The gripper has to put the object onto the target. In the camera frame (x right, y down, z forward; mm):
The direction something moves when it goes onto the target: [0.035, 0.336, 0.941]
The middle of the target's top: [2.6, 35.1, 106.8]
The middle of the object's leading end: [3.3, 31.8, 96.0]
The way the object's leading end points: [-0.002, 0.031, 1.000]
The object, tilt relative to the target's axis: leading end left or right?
left
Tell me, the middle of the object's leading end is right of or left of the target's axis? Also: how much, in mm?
right, 1.1 mm
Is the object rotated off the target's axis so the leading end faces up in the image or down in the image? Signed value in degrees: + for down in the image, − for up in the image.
-18
